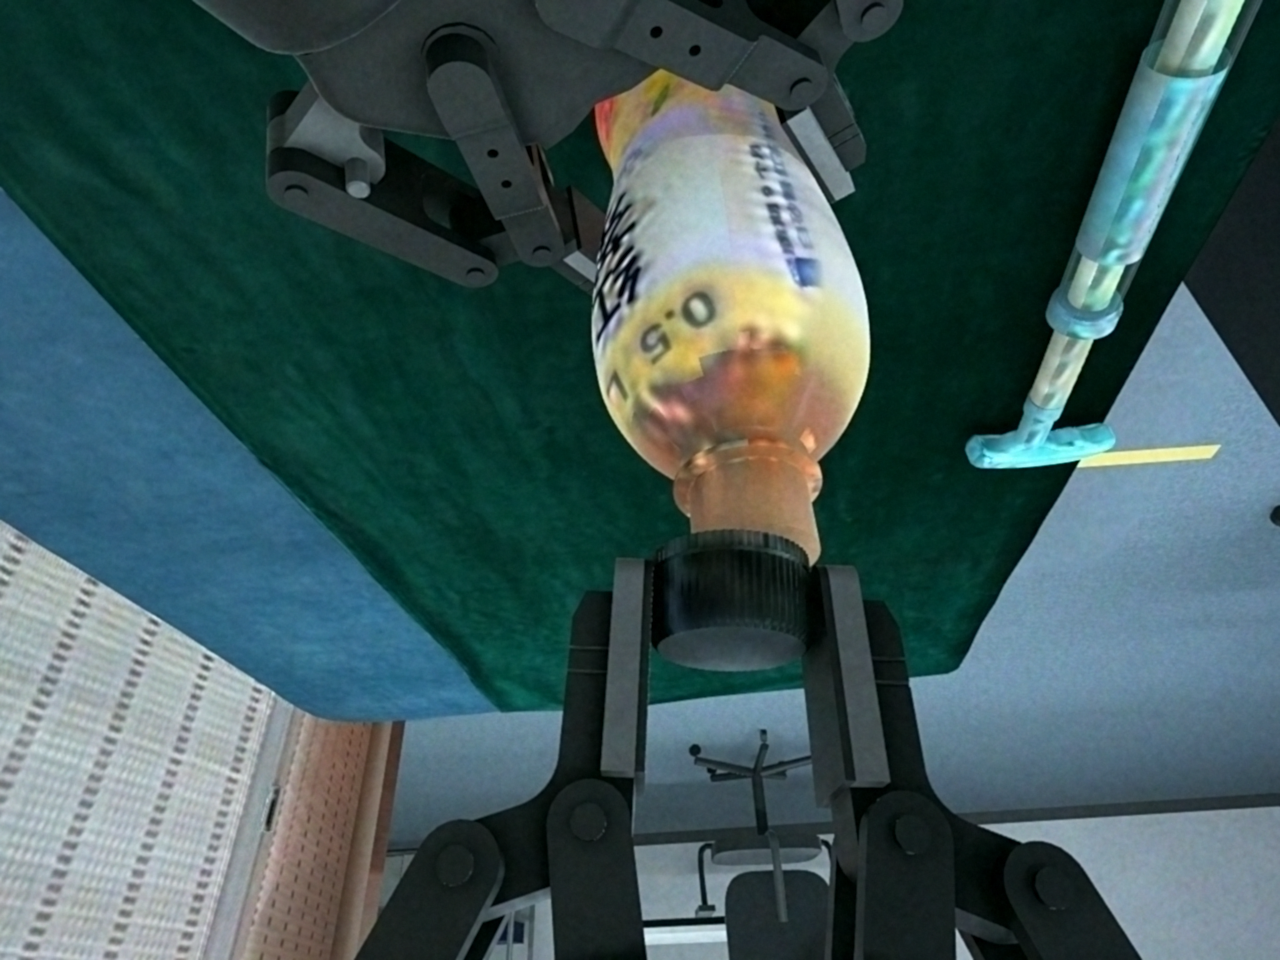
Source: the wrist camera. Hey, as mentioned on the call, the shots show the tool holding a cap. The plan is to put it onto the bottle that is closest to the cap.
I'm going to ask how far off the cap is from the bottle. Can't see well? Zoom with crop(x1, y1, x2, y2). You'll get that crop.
crop(560, 450, 870, 760)
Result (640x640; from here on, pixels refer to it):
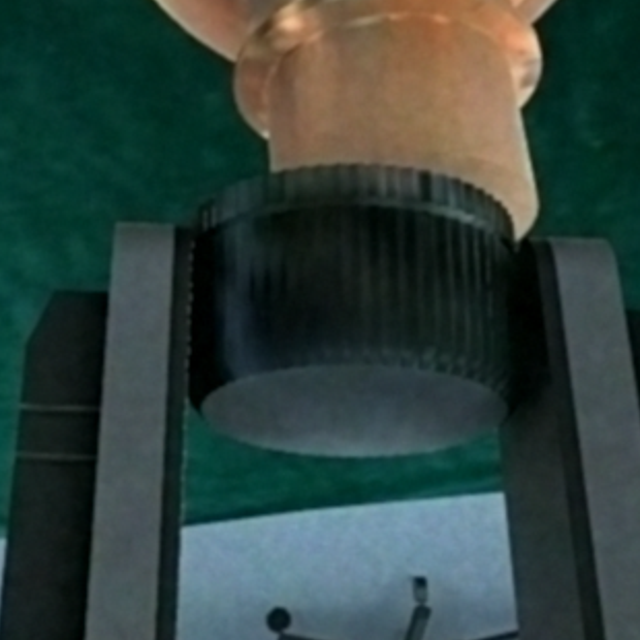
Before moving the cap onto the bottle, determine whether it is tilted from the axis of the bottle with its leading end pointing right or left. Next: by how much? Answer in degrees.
4° right
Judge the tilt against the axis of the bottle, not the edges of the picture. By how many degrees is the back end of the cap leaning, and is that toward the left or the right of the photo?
4°, toward the left.
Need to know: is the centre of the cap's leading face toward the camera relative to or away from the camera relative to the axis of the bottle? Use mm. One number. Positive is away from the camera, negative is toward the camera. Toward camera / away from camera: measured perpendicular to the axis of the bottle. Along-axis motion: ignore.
-3.6
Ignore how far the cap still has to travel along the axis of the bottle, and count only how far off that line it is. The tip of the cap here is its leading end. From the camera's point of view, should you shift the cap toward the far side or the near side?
The far side
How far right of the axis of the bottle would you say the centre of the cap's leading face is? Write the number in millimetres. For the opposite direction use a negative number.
-5.4
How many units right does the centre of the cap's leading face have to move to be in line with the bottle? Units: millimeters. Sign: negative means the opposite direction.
5.4
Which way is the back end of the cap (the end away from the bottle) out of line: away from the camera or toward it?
Away from the camera
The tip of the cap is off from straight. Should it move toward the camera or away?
away
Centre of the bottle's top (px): (406,221)
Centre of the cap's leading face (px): (348,233)
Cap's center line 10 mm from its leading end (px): (351,337)
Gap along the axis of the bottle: 2.6 mm
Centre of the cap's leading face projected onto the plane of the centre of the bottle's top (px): (345,209)
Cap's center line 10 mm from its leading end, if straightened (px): (359,333)
